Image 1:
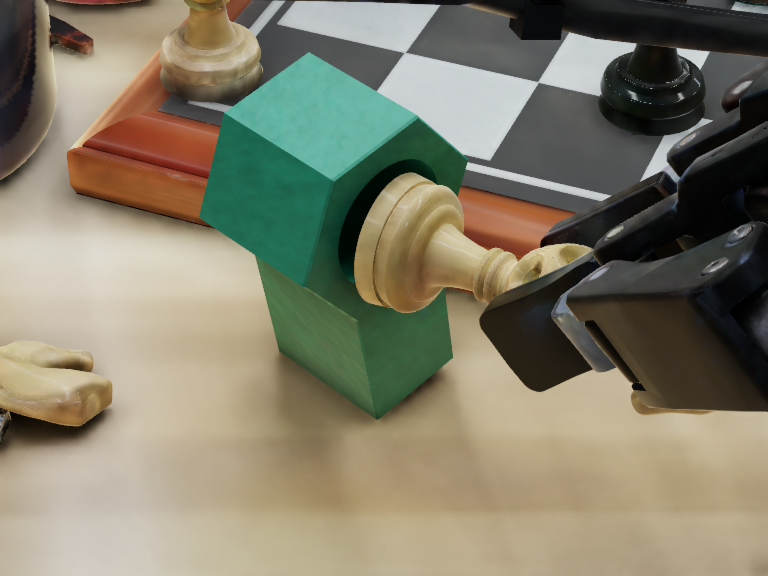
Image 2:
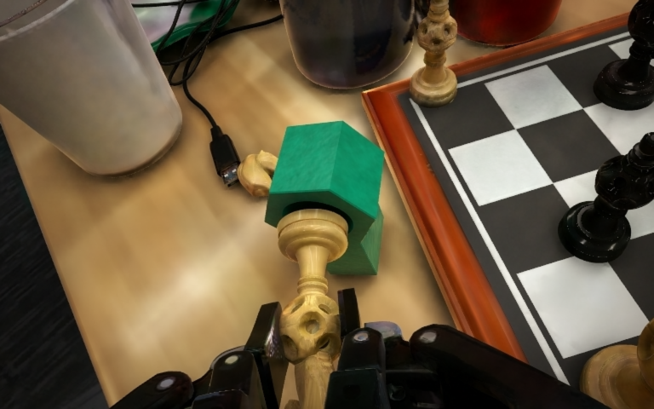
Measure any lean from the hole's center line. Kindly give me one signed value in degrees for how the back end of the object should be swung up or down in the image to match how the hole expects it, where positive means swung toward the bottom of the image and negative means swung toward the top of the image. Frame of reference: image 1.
+11°
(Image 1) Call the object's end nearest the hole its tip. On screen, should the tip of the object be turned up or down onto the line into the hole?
up
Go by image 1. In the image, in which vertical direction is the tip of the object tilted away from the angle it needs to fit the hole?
Down
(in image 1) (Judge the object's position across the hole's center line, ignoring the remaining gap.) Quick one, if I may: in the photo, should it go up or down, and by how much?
Up, 2.5 mm
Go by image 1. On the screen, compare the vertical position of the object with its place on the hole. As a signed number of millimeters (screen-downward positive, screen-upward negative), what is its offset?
+2.5 mm
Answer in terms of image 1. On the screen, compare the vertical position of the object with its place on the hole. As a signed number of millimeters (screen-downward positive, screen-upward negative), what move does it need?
-2.5 mm
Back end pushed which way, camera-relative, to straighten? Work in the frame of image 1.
Toward the camera.
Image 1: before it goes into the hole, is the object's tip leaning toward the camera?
yes
